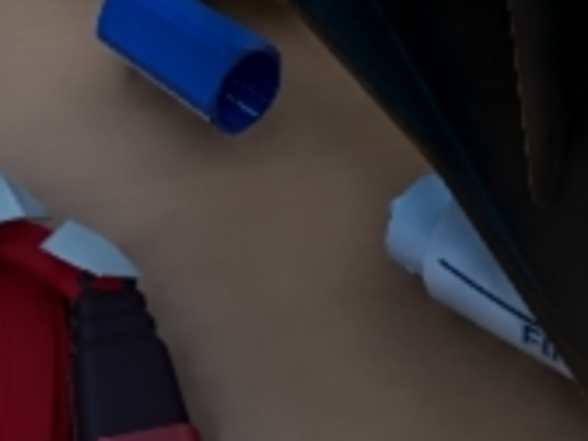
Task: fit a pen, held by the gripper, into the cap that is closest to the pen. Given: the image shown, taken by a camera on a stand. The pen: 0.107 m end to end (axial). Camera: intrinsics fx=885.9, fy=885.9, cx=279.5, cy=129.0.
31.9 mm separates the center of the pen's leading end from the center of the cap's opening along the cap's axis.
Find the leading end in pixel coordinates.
(390, 205)
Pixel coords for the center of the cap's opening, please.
(247, 90)
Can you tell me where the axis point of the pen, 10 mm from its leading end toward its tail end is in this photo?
(444, 233)
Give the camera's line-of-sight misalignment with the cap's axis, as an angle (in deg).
55
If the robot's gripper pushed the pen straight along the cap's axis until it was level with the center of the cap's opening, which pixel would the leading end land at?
(241, 107)
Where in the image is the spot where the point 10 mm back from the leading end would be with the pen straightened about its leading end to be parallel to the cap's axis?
(445, 241)
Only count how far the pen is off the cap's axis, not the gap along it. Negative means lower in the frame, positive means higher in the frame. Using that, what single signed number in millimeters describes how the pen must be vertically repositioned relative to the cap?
+2.9 mm
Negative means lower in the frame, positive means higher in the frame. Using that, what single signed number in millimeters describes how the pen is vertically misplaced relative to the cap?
-2.9 mm
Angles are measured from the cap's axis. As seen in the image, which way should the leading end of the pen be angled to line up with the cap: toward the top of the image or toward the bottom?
top
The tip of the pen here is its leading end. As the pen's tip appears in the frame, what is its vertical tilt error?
Tip tilted down
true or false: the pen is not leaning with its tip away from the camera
false
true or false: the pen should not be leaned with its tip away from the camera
true
